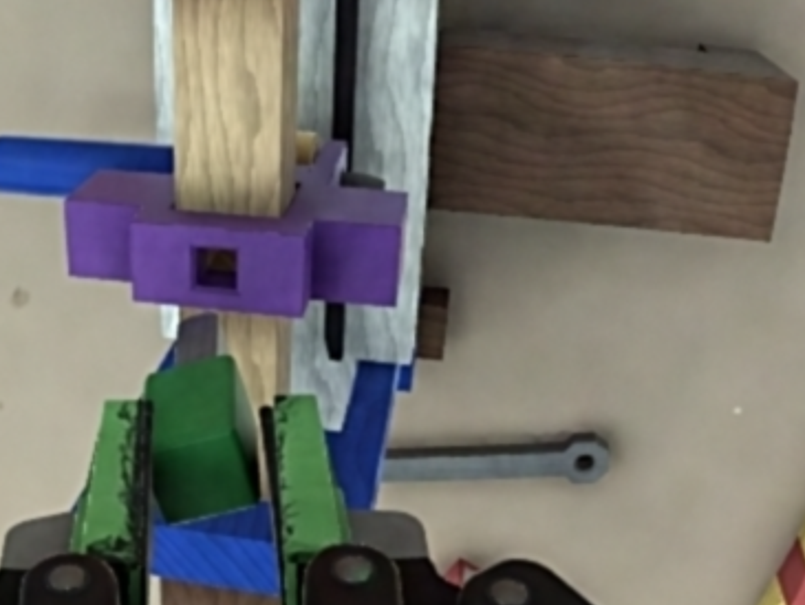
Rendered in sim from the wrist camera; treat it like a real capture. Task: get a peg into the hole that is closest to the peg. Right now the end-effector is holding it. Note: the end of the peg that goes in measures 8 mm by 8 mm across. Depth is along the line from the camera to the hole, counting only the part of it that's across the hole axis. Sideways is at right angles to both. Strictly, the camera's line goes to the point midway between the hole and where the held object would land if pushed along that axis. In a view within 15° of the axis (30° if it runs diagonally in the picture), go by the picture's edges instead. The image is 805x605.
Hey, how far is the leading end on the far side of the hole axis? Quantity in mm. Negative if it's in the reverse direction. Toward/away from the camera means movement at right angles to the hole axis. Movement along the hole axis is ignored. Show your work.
Leading end at [203, 324], hole at [215, 270]
Gap along the axis ≈ 9.4 mm
Pushed straight in, it lands at [215, 304]
Its miss has a component of 29.5 px farther from the camera
Scale that way ≈ 4.36 px/mm
Offset = 29.5 / 4.36 = 6.8 mm
So: +6.8
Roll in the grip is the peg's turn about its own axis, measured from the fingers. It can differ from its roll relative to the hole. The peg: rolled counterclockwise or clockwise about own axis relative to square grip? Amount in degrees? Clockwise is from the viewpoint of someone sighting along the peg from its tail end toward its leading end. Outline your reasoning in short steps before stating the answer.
Across its leading end, its midline runs from [188, 328] to [217, 320]
Square in the fingers, that would run from [188, 324] to [218, 324]
So it's rolled about 16° counterclockwise
So: Counterclockwise, 16 deg
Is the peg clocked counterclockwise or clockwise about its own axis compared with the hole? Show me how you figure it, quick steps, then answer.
Across its leading end, its midline runs from [188, 328] to [217, 320]
Matched to the hole, that would run from [188, 324] to [218, 324]
So it's rolled about 16° counterclockwise
So: Counterclockwise
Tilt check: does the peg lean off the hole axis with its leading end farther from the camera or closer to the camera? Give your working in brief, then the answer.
Leading end at [203, 324]
50 mm back along its center line: [198, 474]
If it were straight, that would be at [120, 469]
The difference has a component of 29.6 px closer to the camera
At about 5.06 px/mm, that's 29.6 / 5.06 = 5.8 mm
Its tail end leans asin(5.8 / 50) = 7° that way, so its leading end points farther from the camera
So: Farther
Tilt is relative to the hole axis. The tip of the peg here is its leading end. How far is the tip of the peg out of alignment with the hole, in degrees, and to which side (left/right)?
12 degrees, left
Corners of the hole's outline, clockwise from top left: [192, 246], [238, 250], [238, 293], [193, 289]
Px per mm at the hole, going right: 5.0
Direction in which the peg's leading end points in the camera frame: [-0.01, -0.40, 0.92]
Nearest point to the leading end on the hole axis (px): [203, 289]
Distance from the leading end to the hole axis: 7.6 mm
